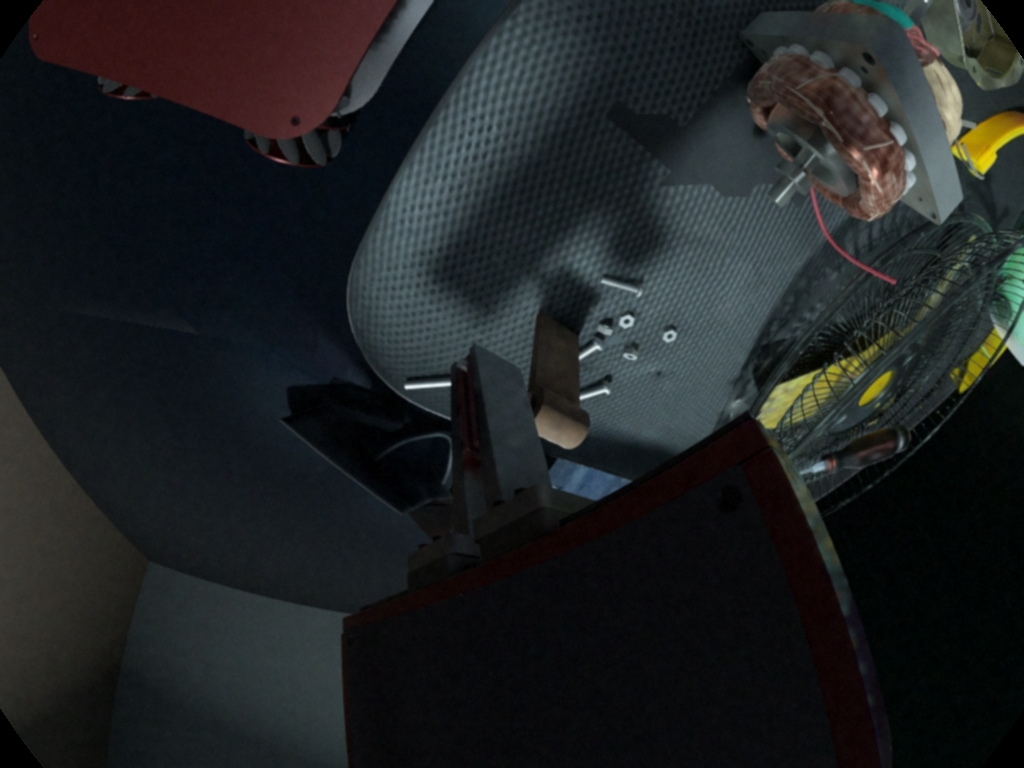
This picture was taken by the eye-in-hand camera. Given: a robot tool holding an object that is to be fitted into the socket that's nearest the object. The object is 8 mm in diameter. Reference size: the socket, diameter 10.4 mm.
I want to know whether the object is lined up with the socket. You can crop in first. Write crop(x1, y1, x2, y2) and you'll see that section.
crop(470, 370, 570, 470)
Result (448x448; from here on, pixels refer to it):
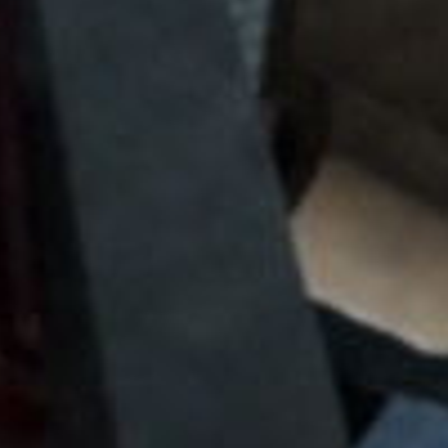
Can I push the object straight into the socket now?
Not yet. Tilt the object's tail end 3° down in the image and 4° away from the camera, pivoting on its leading end. Move the object 1 mm down in the image and 2 mm toward the camera. Then push it straight in.
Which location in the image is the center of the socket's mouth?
(264, 159)
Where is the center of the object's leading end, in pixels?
(255, 144)
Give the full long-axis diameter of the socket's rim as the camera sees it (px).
110 px
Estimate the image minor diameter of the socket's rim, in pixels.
55 px
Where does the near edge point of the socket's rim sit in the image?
(290, 173)
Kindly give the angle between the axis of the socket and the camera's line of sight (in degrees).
60°
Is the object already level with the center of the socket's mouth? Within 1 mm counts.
yes
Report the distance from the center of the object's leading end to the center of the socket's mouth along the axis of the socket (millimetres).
1 mm
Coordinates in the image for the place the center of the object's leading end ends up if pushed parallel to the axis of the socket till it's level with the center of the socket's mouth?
(260, 147)
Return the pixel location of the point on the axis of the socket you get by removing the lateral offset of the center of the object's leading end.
(260, 157)
